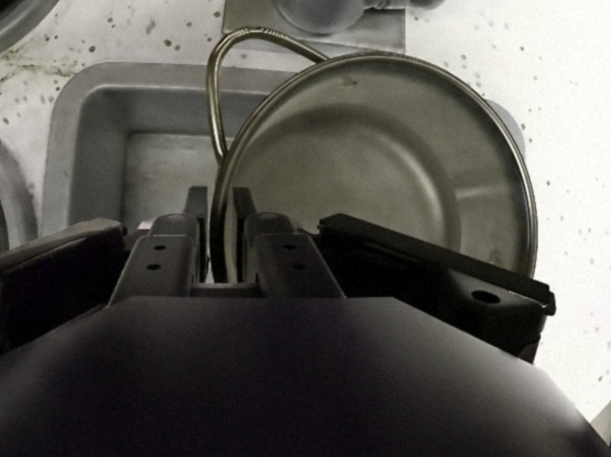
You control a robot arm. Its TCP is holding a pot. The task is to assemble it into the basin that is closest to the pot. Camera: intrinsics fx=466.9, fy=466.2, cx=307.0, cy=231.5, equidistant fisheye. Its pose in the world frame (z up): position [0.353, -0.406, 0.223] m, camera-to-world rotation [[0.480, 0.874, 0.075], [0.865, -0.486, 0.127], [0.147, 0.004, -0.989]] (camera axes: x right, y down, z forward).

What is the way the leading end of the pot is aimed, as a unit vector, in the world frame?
[-0.07, -0.16, -0.98]
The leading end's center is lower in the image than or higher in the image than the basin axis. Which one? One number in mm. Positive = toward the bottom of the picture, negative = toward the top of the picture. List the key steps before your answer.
Leading end at (337, 236), basin at (296, 260)
Gap along the axis ≈ 10.8 mm
Pushed straight in, it lands at (333, 235)
Its miss has a component of 24.2 px toward the top of the picture
Scale that way ≈ 2.08 px/mm
Offset = 24.2 / 2.08 = 11.6 mm
=> -11.6
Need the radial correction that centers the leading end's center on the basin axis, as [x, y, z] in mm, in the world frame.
[1.4, -21.4, 0.0]
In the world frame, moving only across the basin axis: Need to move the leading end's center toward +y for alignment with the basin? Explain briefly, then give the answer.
Move to the right ≈ -18.0 mm, along [0.49, 0.87, 0.00]
Move toward the bottom of the picture ≈ 11.6 mm, along [0.87, -0.49, 0.00]
y: -18.0 × 0.87 + 11.6 × -0.49 = -21.3 mm
=> no
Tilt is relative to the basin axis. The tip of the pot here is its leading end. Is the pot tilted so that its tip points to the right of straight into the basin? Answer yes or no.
no
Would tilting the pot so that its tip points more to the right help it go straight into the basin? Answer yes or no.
yes
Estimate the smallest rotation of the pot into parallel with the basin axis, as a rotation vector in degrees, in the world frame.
[9, -4, 0]
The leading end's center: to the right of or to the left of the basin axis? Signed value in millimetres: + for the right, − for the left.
18.0
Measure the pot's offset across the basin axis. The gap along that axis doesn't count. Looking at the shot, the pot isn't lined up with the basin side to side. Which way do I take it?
Left
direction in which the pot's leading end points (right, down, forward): [-0.32, 0.01, 0.95]
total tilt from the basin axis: 10°
